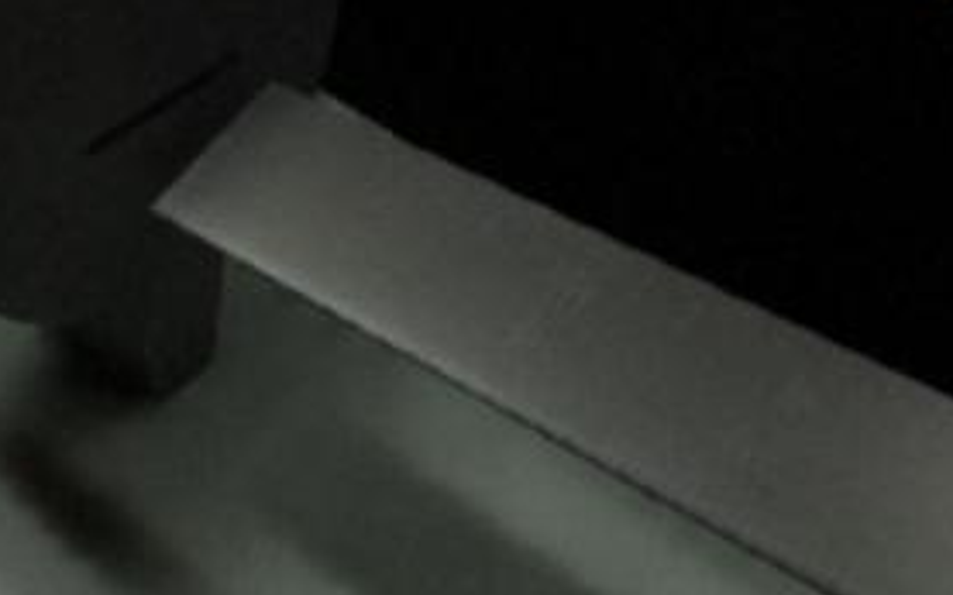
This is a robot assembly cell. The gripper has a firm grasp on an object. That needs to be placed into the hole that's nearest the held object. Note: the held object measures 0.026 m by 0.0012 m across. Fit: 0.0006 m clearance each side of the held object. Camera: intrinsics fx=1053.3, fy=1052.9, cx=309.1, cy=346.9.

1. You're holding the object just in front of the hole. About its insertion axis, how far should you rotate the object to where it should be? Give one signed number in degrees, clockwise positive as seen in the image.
+11°

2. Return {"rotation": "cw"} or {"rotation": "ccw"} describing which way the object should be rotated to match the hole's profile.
{"rotation": "cw"}

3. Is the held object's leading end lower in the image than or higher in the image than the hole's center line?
lower

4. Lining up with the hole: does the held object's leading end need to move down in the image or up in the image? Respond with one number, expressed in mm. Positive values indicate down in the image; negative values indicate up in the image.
-1

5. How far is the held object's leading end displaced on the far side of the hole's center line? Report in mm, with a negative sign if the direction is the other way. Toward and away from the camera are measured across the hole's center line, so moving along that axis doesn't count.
2

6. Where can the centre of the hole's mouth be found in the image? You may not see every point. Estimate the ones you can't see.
(164, 102)

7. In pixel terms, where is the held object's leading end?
(212, 144)

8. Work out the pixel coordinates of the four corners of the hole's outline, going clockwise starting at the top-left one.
(85, 145), (236, 51), (236, 64), (88, 158)

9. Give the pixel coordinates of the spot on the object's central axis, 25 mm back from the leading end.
(364, 222)

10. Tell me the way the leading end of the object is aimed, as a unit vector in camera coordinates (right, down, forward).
[-0.79, -0.46, 0.40]

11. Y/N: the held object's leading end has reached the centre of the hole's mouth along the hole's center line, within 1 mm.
no

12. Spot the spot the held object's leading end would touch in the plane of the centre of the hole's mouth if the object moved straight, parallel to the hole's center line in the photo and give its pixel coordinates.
(167, 113)

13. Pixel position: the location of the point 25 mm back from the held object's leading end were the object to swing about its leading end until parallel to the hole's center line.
(354, 242)
